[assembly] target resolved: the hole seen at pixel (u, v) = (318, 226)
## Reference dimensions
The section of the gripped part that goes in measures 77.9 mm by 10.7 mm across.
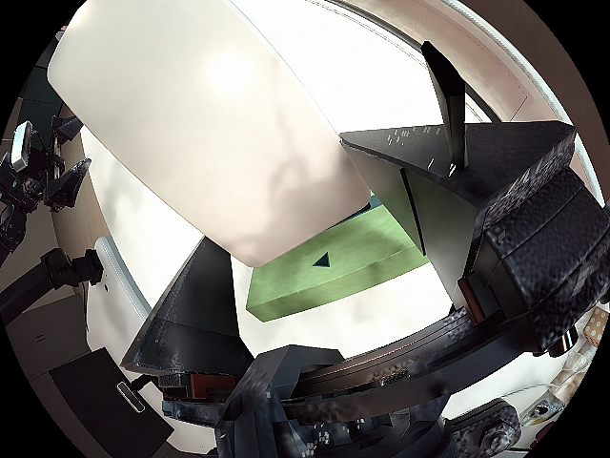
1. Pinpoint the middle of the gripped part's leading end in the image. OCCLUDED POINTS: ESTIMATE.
(309, 234)
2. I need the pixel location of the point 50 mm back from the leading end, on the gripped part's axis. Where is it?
(241, 165)
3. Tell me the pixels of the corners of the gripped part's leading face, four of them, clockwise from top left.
(259, 257), (364, 193), (371, 204), (259, 270)
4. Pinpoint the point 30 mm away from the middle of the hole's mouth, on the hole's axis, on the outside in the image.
(297, 193)
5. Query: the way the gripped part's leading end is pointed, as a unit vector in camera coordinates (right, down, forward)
[0.57, 0.58, 0.58]
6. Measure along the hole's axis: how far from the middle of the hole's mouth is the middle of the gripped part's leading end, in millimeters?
21.8 mm
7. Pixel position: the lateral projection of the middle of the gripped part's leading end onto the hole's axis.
(303, 203)
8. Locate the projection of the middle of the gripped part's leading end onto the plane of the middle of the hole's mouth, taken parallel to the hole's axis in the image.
(326, 260)
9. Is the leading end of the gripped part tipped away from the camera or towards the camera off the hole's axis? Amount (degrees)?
Away, 5°
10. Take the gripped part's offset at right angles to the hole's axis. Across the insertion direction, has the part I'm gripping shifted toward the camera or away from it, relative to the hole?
It has shifted toward the camera.
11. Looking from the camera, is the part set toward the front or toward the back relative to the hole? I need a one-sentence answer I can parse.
It is set toward the front.
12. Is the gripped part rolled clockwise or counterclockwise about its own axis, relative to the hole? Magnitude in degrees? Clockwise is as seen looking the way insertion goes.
Counterclockwise, 2°
